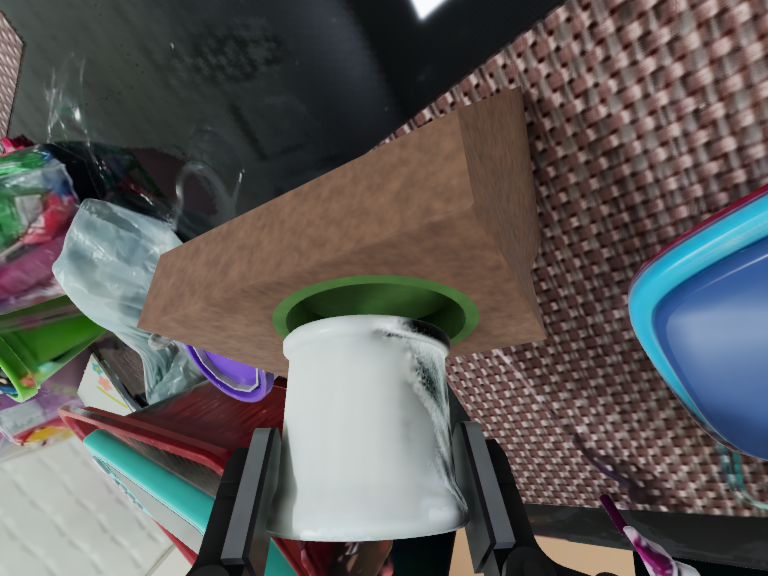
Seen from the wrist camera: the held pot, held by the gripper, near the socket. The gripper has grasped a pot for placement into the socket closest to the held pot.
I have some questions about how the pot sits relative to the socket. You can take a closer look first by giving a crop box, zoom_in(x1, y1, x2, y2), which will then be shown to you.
zoom_in(120, 176, 520, 576)
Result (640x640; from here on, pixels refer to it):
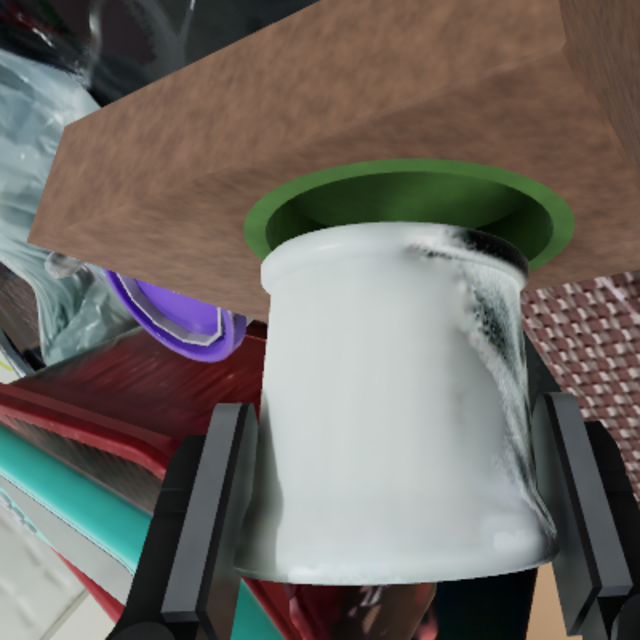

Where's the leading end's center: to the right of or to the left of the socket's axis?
Left

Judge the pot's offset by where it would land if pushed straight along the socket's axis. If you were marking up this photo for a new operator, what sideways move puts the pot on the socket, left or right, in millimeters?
Right, 3.4 mm
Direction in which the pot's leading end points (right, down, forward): [-0.02, -0.90, 0.43]

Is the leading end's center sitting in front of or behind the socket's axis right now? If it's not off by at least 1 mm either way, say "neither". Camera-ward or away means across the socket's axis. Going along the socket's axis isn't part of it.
Behind
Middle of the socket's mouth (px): (410, 242)

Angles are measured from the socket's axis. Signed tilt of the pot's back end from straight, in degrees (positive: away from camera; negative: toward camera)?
+4°

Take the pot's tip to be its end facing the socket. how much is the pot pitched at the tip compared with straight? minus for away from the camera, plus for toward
+4°
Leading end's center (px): (396, 267)
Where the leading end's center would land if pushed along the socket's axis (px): (396, 257)
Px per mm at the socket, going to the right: 4.2
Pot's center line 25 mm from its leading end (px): (396, 372)
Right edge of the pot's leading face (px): (525, 266)
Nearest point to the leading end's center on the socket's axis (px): (410, 253)
